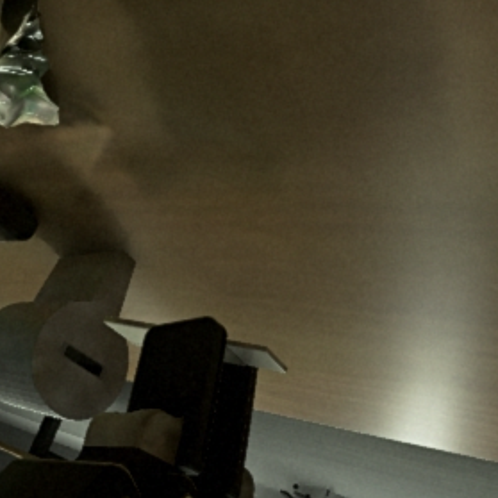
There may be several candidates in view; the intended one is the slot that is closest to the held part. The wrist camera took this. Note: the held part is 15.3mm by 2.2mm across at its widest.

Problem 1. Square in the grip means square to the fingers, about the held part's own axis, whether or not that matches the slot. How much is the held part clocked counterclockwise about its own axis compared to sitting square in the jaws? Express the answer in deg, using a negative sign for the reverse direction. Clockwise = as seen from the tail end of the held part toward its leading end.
1
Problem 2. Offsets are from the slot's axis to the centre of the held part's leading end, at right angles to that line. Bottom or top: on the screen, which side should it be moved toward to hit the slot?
bottom
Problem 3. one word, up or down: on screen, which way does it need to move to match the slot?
down
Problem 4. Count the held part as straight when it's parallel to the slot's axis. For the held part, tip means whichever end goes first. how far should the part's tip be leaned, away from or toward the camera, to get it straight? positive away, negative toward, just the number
+2°
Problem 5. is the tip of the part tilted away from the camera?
no
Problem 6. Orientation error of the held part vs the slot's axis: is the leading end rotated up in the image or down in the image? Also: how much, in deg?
Up, 5 deg
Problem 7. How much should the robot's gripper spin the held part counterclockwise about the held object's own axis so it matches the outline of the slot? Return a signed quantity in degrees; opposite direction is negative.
0
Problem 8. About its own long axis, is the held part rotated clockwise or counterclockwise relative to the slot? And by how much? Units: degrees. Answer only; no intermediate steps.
0 deg
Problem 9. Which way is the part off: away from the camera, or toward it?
toward
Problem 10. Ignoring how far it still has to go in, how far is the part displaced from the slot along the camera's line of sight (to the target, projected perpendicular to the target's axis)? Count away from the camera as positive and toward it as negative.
-6 mm
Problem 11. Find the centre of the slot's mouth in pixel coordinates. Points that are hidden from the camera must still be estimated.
(83, 361)
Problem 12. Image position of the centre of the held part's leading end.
(119, 330)
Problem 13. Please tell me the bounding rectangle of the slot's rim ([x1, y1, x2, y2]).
[63, 344, 103, 377]
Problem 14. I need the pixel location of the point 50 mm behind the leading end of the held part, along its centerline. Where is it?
(257, 357)
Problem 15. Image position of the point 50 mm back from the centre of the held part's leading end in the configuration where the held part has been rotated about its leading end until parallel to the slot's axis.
(256, 336)
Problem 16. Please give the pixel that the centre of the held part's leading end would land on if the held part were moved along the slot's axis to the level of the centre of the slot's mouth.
(71, 328)
